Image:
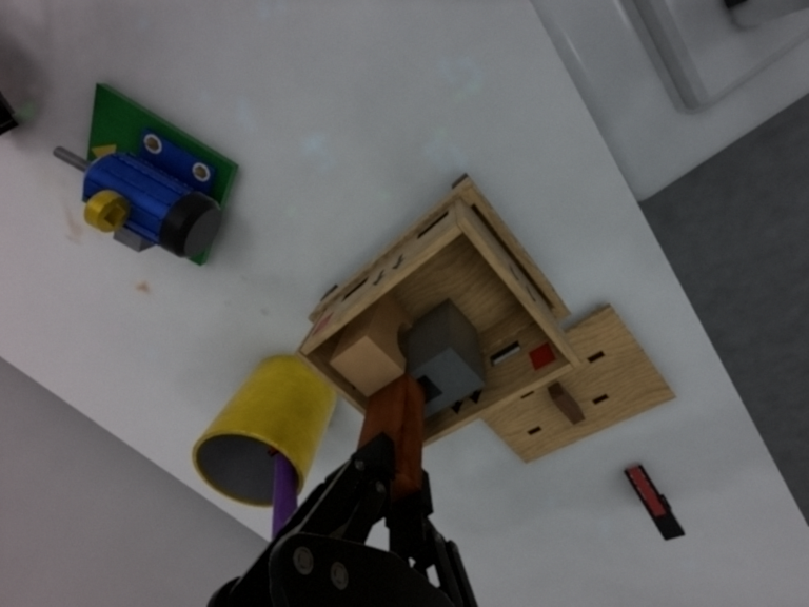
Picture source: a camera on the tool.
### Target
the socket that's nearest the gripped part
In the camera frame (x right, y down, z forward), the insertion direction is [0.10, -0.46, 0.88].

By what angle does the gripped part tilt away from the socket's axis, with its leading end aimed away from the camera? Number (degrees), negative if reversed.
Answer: 0.8
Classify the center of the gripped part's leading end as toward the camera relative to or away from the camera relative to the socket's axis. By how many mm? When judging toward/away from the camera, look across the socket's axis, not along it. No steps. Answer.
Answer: toward, 2 mm
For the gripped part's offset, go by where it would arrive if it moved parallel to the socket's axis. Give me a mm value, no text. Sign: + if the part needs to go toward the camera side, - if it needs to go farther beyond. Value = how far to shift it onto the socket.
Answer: -2
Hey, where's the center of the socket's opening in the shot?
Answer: (413, 396)
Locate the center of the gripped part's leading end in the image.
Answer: (396, 392)
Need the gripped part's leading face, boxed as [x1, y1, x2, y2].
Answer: [368, 371, 425, 412]
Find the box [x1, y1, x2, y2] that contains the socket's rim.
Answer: [384, 374, 443, 416]
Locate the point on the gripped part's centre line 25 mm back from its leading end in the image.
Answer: (391, 427)
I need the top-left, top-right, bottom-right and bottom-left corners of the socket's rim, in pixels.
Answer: (384, 399), (424, 374), (443, 393), (403, 416)
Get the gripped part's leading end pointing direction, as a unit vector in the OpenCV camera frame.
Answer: [0.08, -0.45, 0.89]
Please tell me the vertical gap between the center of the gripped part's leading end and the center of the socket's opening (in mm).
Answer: 1 mm
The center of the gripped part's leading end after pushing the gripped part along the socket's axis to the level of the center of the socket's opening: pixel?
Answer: (397, 391)
